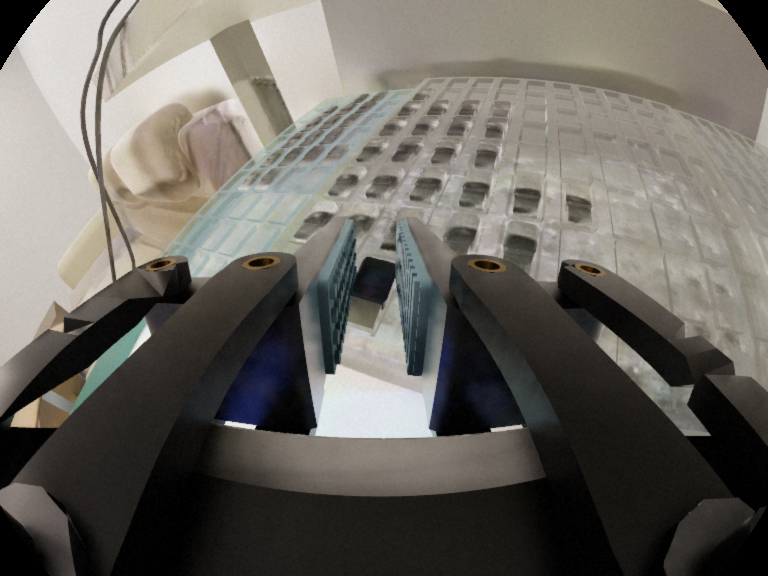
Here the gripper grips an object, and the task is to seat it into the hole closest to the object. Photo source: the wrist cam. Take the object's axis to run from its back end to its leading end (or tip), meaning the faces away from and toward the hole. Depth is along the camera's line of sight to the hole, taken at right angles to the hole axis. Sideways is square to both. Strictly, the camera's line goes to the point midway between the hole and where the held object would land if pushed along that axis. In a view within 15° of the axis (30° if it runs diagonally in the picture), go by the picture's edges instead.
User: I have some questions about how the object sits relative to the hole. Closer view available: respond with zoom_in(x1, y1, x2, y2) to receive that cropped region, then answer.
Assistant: zoom_in(290, 180, 480, 370)
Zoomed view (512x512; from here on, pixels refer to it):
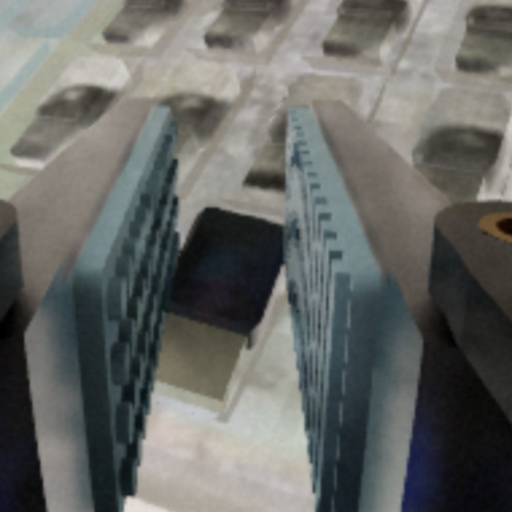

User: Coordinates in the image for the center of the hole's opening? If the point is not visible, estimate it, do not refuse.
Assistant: (212, 308)

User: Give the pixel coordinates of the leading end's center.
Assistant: (216, 317)

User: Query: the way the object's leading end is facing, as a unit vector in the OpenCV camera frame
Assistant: [-0.01, 0.52, 0.85]

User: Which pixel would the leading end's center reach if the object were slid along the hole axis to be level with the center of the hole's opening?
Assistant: (226, 336)

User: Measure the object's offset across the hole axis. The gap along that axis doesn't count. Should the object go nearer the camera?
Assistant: No

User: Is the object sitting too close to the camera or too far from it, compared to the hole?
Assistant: Too close

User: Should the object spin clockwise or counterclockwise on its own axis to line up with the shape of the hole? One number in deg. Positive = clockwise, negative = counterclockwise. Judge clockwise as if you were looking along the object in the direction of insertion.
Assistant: 5.6

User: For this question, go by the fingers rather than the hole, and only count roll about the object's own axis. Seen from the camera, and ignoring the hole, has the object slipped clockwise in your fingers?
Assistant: Yes

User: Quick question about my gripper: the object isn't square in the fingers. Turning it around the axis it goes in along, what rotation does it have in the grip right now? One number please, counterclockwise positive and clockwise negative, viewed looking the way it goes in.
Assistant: -18.3°

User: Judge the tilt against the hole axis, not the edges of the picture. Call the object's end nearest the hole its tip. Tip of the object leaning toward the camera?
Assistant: No

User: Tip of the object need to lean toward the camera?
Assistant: Yes

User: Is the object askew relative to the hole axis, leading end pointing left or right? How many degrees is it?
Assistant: left, 11.7°

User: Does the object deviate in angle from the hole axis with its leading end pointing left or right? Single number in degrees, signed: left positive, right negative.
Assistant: 11.7

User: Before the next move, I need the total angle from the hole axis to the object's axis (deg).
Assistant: 16.1°
